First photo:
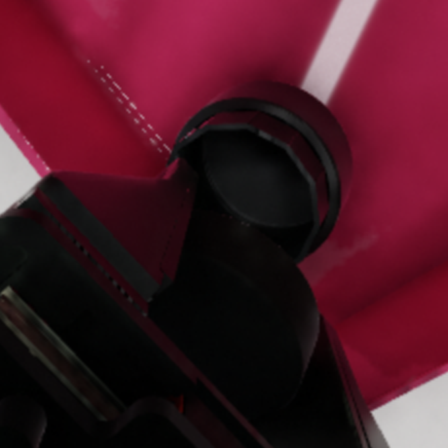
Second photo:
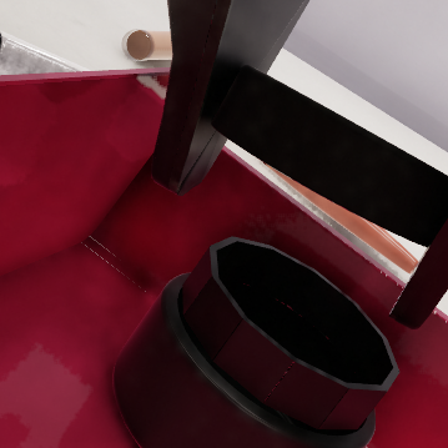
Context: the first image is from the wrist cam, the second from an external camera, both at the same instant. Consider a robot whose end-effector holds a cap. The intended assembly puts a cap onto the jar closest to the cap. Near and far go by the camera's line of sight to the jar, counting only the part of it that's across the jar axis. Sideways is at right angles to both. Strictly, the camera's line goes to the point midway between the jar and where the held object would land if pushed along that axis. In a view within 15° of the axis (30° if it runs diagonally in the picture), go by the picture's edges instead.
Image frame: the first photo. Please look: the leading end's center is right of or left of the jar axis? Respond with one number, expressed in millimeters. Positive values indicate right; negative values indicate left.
+8.7

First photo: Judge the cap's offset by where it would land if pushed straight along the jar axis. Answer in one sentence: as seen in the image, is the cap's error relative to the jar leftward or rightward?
Its error is rightward.

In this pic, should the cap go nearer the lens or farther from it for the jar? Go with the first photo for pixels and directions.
Nearer

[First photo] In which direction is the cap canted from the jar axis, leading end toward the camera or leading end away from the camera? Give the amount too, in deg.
Toward, 12 deg

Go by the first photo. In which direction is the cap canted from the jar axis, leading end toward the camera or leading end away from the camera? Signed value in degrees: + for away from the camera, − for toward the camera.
-12
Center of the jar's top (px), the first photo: (237, 202)
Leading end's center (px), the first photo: (218, 294)
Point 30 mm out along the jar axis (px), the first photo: (188, 265)
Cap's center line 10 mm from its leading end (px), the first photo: (199, 328)
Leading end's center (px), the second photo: (322, 186)
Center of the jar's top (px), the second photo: (305, 309)
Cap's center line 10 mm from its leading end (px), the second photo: (348, 140)
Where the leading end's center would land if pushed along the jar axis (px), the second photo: (268, 262)
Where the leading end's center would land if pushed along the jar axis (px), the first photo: (244, 254)
